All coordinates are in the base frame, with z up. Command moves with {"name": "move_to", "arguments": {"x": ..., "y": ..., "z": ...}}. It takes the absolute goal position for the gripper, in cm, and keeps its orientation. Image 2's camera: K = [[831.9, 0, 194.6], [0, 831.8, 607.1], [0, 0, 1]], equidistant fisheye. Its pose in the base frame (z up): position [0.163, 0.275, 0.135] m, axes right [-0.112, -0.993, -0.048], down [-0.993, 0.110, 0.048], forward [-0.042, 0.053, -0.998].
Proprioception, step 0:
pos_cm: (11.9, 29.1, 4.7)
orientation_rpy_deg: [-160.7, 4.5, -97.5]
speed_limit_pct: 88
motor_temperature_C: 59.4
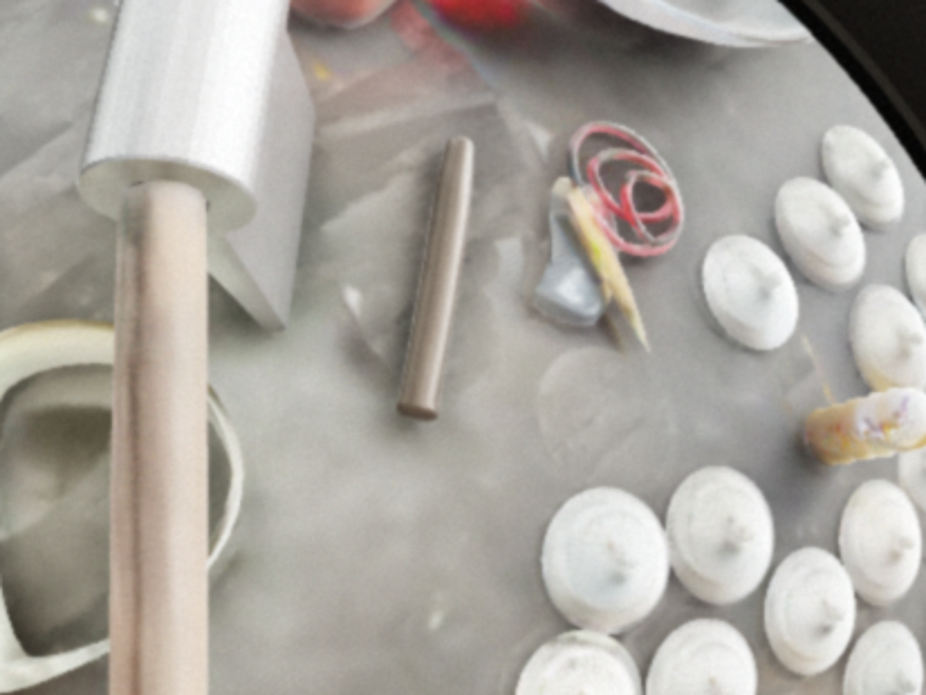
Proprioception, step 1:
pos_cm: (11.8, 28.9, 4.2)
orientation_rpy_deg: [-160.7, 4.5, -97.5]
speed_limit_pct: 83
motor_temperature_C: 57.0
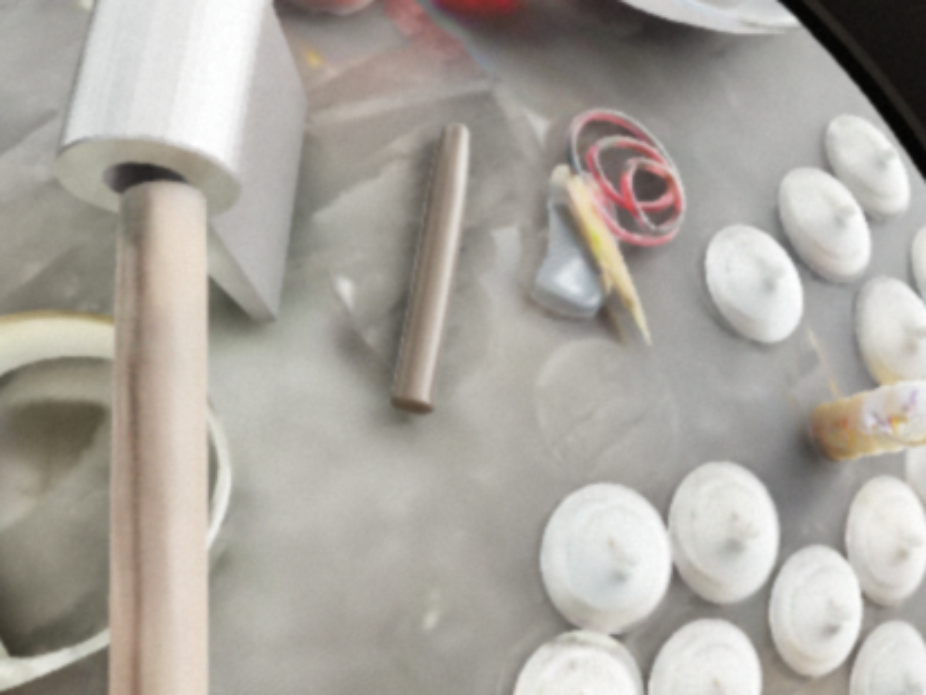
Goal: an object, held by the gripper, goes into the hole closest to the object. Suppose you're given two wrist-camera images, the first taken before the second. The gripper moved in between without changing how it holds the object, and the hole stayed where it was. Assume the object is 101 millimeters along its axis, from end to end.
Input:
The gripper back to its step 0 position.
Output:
{"name": "move_to", "arguments": {"x": 11.9, "y": 29.1, "z": 4.7}}
